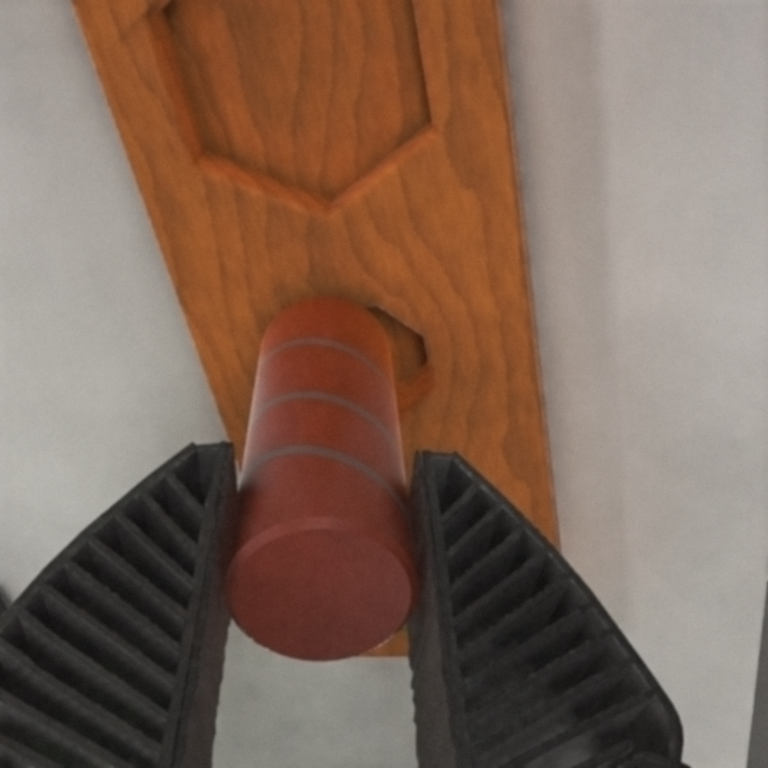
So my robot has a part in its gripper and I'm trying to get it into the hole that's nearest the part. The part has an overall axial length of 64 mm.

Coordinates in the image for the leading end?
(325, 353)

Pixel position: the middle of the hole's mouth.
(362, 368)

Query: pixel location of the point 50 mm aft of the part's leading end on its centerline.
(322, 525)

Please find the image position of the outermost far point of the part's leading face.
(310, 406)

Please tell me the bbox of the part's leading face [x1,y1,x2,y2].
[261, 294, 389, 407]

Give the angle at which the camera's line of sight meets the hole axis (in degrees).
35°

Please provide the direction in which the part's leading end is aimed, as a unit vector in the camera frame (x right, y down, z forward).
[-0.05, -0.50, 0.86]

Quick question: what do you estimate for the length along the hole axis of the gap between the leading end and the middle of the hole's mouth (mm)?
4.4 mm

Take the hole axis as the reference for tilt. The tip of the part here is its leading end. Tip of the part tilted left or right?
Left

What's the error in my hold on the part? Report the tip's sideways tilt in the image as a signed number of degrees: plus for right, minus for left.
-9°

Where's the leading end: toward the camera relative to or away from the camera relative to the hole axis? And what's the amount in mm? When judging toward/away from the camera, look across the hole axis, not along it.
toward, 3.7 mm

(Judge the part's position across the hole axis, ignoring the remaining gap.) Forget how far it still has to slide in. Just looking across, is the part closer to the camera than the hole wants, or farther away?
closer

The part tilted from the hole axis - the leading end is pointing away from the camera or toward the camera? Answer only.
away

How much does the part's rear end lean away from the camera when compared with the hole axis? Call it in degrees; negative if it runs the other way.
-8

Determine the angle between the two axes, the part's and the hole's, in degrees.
12°
